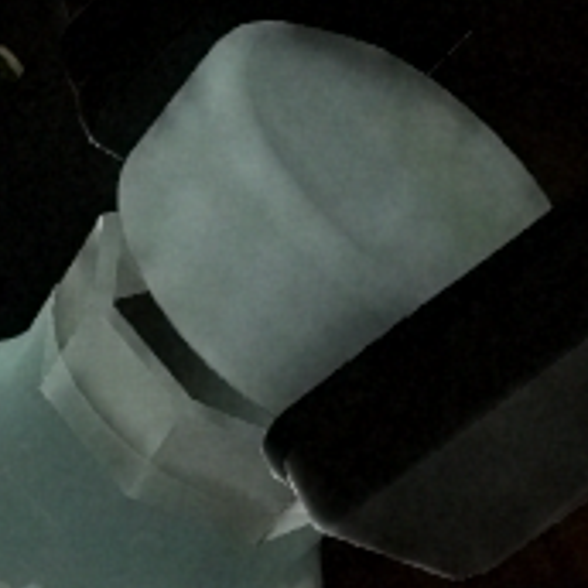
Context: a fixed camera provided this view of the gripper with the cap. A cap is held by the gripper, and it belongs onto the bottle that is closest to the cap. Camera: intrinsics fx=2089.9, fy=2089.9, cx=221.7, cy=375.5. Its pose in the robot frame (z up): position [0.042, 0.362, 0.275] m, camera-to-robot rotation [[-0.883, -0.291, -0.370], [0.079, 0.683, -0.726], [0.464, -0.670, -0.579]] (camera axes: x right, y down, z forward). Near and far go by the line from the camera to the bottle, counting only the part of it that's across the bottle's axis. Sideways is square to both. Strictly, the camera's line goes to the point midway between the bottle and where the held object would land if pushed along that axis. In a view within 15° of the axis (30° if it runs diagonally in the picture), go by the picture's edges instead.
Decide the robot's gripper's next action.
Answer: Tilt the cap's upper end 5° to the left and 3° toward the viewer, pivoting on its leading end. Shift the cap 2 mm to the left. Then push it straight on.

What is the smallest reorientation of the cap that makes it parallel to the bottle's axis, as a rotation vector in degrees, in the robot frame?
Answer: [0, 6, 0]

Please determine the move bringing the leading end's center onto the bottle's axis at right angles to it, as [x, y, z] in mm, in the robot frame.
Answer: [2.0, 0.0, 0.0]

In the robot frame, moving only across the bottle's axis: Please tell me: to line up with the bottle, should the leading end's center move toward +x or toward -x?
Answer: +x
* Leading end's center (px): (304, 294)
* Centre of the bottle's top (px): (253, 321)
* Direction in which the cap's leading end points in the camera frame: [-0.56, 0.63, 0.54]
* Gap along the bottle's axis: 3 mm
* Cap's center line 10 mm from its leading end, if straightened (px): (381, 185)
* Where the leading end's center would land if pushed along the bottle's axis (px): (279, 330)
